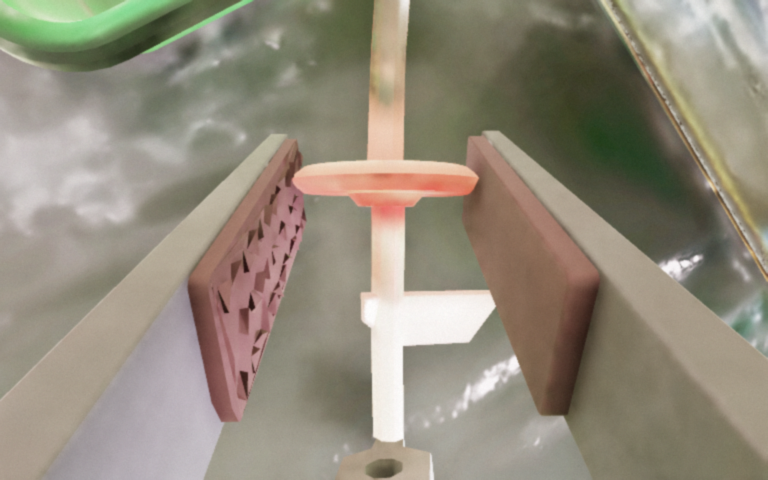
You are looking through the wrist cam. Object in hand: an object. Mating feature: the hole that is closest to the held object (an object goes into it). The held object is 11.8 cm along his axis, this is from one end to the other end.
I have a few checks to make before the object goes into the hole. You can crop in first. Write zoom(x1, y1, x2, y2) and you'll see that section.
zoom(240, 240, 480, 480)
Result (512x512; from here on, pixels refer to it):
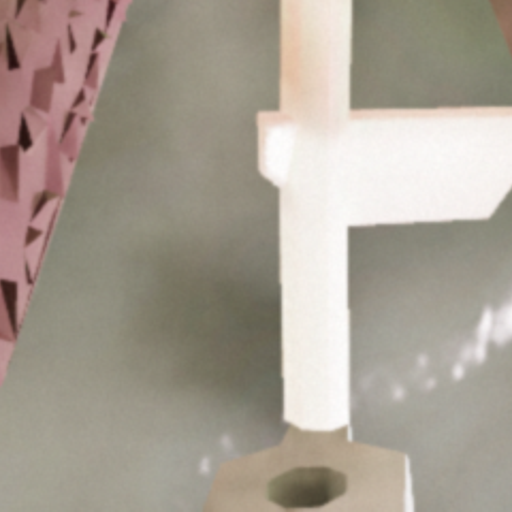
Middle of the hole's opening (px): [306, 486]
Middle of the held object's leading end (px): [316, 416]
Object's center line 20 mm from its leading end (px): [318, 219]
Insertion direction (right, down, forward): [0.11, 0.99, 0.01]
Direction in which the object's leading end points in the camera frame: [-0.01, 1.00, 0.06]
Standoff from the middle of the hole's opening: 6.9 mm
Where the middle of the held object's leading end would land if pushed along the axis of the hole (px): [323, 484]

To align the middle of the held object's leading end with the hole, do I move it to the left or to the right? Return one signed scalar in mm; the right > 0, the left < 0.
-1.7

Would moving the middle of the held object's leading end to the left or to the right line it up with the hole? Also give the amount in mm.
Left, 1.7 mm

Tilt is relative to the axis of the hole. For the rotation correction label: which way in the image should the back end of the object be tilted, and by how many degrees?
Left, 7°

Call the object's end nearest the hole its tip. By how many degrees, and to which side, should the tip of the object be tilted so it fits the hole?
7° to the right

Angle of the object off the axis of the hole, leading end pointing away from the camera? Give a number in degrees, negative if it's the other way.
4

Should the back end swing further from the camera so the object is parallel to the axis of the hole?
Yes
